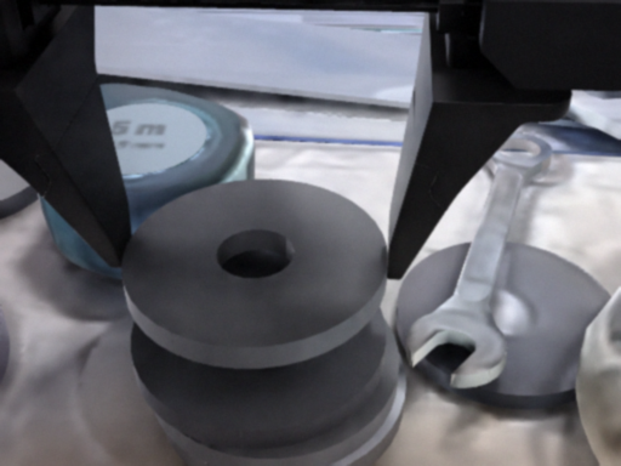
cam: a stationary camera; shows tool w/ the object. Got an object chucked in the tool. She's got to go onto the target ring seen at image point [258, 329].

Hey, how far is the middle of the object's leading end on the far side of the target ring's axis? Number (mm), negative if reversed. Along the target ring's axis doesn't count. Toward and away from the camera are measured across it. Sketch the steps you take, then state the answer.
Leading end at [256, 273], target ring at [258, 329]
Gap along the axis ≈ 16.3 mm
Pushed straight on, it lands at [259, 315]
Its miss has a component of 14.2 px away from the camera
Scale that way ≈ 2.39 px/mm
Offset = 14.2 / 2.39 = 5.9 mm
Answer: +5.9
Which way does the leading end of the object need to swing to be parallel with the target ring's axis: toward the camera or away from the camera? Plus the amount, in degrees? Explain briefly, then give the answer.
Leading end at [256, 273]
10 mm back along its center line: [254, 246]
If it were straight, that would be at [255, 246]
The difference has a component of 0.5 px away from the camera
At about 2.29 px/mm, that's 0.5 / 2.29 = 0.2 mm
Its back end leans asin(0.2 / 10) = 1° that way, so its leading end points toward the camera
Answer: away, 1 deg
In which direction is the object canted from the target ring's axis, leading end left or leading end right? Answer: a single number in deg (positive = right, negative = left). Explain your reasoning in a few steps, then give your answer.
Leading end at [256, 273]
10 mm back along its center line: [254, 246]
If it were straight, that would be at [255, 246]
The difference has a component of 0.4 px left
At about 3.6 px/mm, that's 0.4 / 3.6 = 0.1 mm
Its back end leans asin(0.1 / 10) = 1° that way, so its leading end points right
Answer: +1
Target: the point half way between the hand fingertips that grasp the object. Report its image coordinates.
[250, 266]
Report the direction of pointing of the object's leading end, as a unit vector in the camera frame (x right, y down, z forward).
[0.02, 0.79, 0.61]
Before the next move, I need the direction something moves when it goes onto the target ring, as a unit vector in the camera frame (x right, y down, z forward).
[0.00, 0.78, 0.63]
